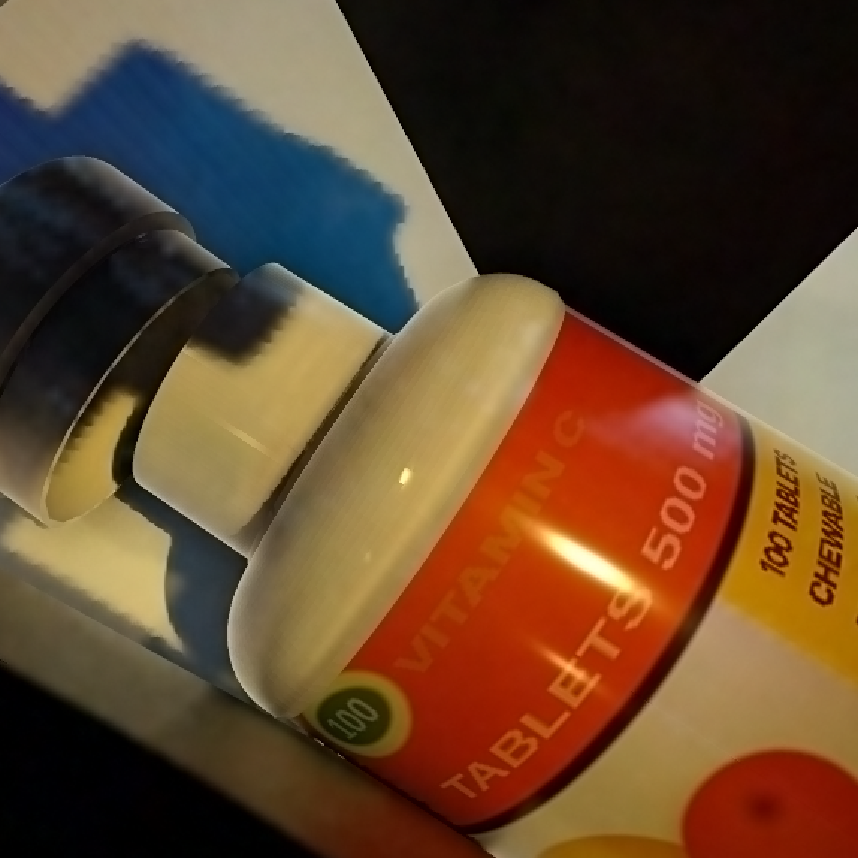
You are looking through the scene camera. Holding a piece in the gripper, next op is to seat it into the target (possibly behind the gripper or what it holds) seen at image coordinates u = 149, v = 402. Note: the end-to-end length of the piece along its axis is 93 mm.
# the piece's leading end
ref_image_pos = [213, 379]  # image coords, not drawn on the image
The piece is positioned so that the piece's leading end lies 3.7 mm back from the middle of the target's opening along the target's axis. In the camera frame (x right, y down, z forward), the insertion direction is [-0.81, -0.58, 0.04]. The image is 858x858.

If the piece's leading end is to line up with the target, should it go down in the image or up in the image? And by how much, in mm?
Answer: Down, 6.8 mm

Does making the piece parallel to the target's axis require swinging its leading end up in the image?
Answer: Yes

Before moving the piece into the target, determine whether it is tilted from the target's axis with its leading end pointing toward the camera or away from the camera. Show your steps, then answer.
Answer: If it were straight, the piece would be seen about 78° from end-on
It's seen about 75° from end-on
Its tail end leans 78 - 75 = 3° toward the camera, so its leading end points away from the camera
Answer: Away

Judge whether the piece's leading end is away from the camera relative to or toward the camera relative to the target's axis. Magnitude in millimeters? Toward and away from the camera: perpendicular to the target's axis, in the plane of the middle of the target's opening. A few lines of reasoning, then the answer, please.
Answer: Leading end at [213, 379], target at [149, 402]
Gap along the axis ≈ 3.7 mm
Pushed straight in, it lands at [190, 362]
Its miss has a component of 9.7 px away from the camera
Scale that way ≈ 2.11 px/mm
Offset = 9.7 / 2.11 = 4.6 mm
Answer: Away, 4.6 mm
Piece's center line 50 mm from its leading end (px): [564, 607]
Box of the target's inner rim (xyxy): [44, 274, 237, 522]
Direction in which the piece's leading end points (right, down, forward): [-0.83, -0.55, 0.11]
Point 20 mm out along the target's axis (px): [287, 501]
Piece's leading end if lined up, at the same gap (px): [174, 419]
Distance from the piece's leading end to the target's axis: 8.2 mm
